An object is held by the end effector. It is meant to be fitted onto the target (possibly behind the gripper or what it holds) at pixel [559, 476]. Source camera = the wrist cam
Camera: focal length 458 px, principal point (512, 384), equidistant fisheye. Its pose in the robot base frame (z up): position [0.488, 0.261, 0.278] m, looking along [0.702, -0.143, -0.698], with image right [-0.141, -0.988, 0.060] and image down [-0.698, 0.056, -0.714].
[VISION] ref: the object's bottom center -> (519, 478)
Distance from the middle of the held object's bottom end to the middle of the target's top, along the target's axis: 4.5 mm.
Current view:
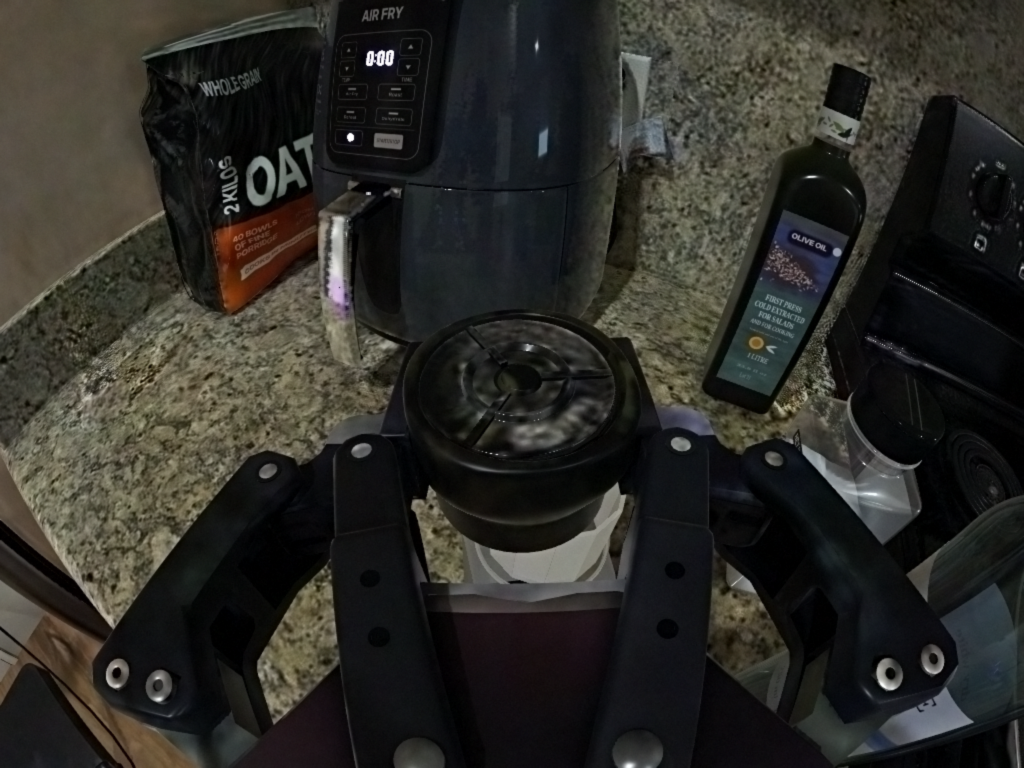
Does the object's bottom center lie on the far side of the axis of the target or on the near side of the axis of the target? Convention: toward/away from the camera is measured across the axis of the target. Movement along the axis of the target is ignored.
near side

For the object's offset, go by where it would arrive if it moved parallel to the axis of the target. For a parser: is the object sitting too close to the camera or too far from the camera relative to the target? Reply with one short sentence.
It is too close to the camera.

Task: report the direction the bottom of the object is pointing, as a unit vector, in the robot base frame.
[0.00, -0.08, -1.00]

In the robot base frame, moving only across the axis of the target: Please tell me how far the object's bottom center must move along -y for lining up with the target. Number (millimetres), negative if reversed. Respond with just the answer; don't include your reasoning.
+12.4

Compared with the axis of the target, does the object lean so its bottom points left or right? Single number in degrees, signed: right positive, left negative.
+4.4

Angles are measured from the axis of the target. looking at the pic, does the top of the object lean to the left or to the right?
left

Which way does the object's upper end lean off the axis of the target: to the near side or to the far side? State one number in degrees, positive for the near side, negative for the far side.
+1.3

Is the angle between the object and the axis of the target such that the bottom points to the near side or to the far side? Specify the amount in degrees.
1.3° to the far side

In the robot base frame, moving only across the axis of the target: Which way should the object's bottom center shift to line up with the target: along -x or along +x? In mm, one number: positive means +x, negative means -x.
+2.3

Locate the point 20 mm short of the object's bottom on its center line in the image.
(519, 432)

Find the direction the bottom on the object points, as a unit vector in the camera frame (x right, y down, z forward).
[0.02, 0.71, 0.70]

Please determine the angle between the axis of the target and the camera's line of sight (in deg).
35.3

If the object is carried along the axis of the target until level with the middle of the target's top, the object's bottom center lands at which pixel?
(518, 487)
